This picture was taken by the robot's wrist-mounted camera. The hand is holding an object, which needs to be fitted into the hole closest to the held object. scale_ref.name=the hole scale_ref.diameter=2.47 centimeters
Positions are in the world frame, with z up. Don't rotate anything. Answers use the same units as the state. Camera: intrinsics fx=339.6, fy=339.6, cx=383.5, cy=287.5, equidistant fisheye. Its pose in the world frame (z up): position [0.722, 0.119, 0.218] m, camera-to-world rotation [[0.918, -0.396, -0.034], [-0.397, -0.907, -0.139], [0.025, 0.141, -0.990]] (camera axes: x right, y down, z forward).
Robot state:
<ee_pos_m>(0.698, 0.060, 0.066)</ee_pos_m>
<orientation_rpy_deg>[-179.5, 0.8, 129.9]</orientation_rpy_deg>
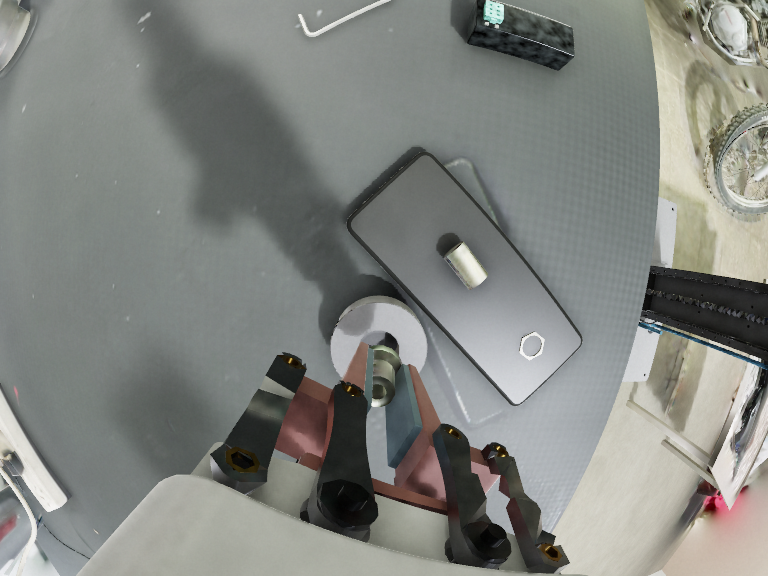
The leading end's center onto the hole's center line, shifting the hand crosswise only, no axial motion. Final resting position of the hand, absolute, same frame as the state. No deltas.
(0.697, 0.059, 0.066)
